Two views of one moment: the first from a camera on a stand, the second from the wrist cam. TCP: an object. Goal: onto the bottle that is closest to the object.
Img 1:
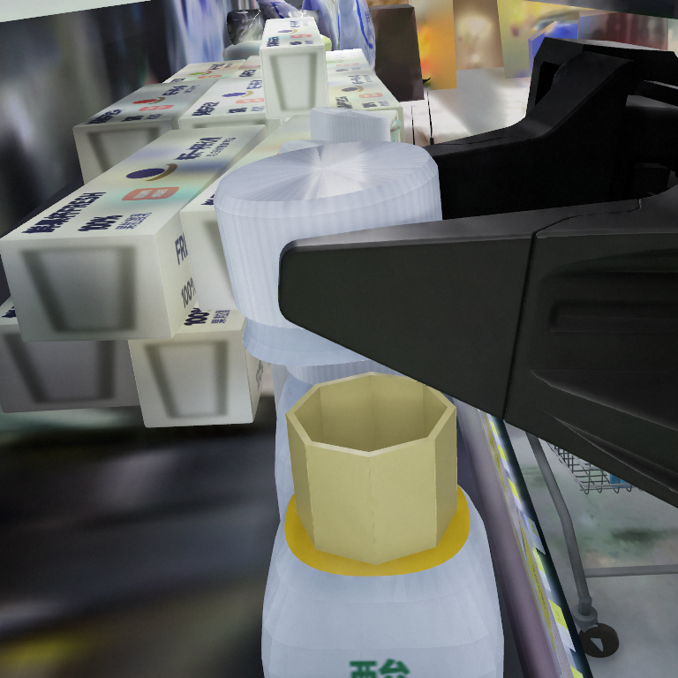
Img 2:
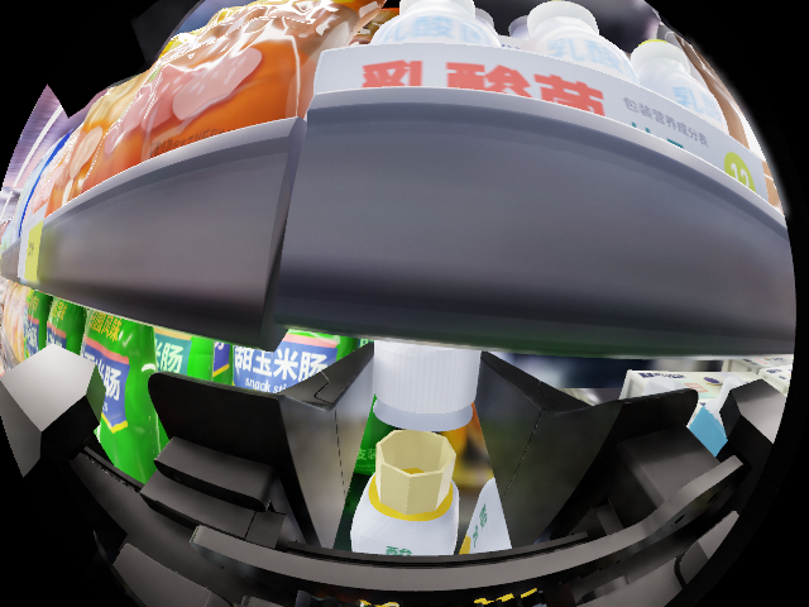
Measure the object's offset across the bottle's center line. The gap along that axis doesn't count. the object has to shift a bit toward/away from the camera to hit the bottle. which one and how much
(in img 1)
toward, 1.0 mm
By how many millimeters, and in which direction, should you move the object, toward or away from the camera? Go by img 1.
1.0 mm toward the camera
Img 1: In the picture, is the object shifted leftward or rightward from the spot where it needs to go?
It's shifted leftward.
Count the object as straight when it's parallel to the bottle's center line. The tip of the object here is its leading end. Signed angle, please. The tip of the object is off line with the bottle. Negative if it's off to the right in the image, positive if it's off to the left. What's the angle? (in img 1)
-4.0°
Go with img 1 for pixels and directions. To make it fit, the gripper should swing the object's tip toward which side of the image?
Left
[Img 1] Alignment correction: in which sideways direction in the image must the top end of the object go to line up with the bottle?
Right
